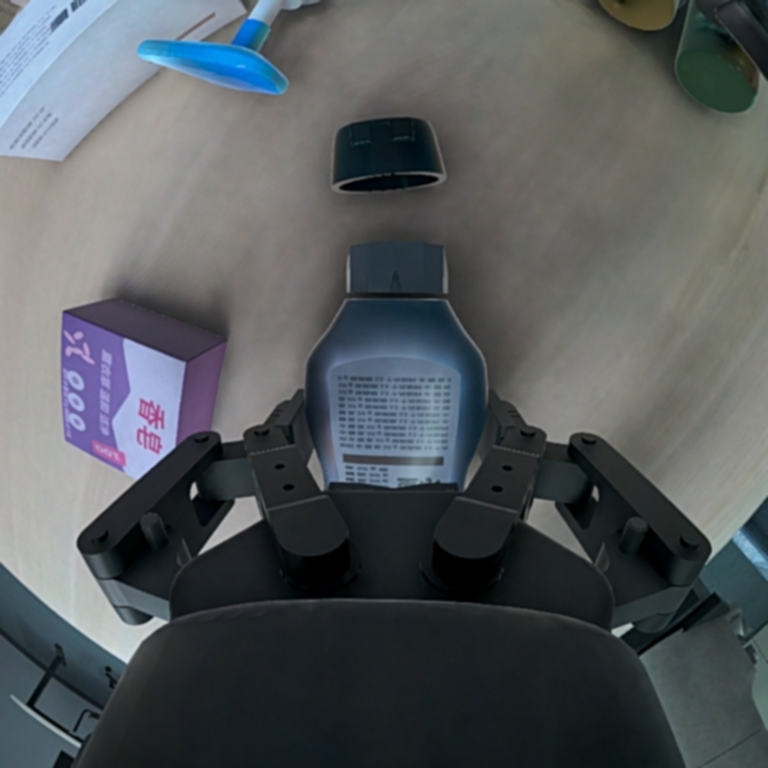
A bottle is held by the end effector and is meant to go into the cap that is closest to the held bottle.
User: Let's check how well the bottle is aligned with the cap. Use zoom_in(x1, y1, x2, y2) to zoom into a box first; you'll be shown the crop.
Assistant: zoom_in(220, 100, 670, 550)
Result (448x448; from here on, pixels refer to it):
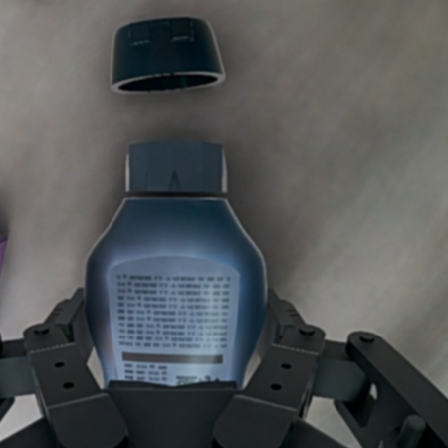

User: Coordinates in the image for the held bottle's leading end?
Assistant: (176, 146)

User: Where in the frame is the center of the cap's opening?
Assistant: (168, 83)

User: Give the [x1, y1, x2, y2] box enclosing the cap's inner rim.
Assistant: [118, 73, 218, 91]

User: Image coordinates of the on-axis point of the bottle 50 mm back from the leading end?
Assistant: (175, 286)

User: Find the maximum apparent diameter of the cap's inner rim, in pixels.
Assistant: 100 px

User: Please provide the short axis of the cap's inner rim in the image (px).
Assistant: 15 px

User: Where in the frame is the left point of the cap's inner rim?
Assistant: (118, 88)

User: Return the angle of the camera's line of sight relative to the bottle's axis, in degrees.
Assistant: 82.8 degrees

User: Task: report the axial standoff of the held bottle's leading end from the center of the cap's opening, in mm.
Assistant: 23 mm

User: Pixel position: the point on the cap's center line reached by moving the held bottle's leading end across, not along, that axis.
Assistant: (174, 147)

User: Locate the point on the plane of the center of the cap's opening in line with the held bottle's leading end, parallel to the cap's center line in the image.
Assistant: (169, 82)

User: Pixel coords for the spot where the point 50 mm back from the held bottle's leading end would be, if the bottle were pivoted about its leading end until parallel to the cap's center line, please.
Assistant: (187, 280)

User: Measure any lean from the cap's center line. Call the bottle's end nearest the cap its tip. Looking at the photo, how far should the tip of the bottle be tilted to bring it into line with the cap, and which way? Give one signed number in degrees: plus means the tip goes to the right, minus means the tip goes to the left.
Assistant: -5.5°

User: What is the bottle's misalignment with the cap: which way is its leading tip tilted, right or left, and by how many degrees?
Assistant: Right, 5.5 degrees

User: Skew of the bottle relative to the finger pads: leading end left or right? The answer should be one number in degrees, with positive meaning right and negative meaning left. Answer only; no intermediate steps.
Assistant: 0.6

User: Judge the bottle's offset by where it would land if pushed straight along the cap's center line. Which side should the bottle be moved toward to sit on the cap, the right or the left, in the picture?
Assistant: left

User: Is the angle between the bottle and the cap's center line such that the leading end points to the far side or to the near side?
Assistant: far side

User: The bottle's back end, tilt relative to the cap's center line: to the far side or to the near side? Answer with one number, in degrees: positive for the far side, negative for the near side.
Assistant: -7.7

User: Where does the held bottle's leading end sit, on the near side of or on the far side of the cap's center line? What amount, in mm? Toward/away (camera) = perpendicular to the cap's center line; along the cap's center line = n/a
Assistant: Hard to tell from this view: somewhere between 1 mm to the near side and 9 mm to the far side. A closer look or another angle would help.

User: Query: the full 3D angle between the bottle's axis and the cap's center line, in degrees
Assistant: 9.4 degrees
